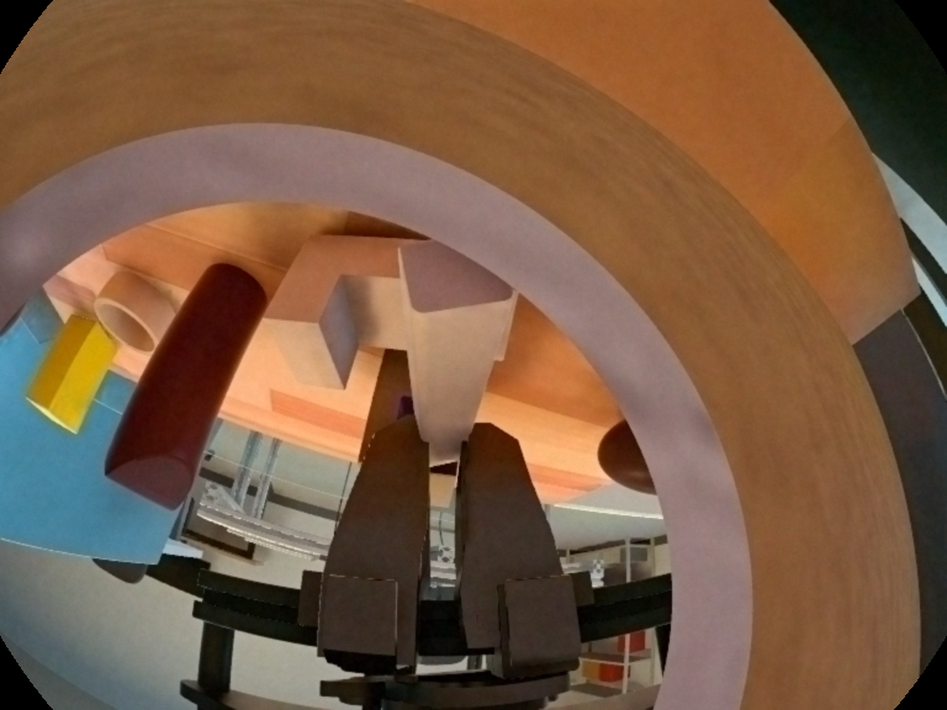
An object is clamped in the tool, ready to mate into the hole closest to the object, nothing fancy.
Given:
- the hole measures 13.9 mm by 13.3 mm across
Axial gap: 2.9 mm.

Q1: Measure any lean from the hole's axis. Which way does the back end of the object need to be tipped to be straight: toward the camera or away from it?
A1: The back end needs to be tipped away from the camera.
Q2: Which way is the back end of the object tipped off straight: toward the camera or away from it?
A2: The back end is tipped toward the camera.
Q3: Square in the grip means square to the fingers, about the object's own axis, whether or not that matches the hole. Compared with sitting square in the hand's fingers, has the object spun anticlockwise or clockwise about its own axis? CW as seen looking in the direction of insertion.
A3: Anticlockwise
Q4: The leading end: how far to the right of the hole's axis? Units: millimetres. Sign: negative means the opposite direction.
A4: 5.4
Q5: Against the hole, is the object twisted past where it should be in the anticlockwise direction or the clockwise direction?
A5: anticlockwise
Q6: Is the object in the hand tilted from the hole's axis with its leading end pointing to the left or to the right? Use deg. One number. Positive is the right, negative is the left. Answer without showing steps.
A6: 1.0
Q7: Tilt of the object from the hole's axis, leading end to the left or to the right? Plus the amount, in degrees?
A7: 1.0 deg right
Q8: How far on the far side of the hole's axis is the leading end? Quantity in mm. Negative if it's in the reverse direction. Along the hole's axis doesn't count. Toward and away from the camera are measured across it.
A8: -9.2
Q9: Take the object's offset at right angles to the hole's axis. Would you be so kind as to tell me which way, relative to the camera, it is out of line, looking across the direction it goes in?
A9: Toward the camera
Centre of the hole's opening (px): (421, 419)
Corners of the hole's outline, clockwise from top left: (401, 395), (448, 401), (443, 443), (393, 436)
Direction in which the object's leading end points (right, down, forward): [-0.10, 0.48, 0.87]
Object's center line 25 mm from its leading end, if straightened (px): (445, 402)
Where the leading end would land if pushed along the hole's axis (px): (439, 450)
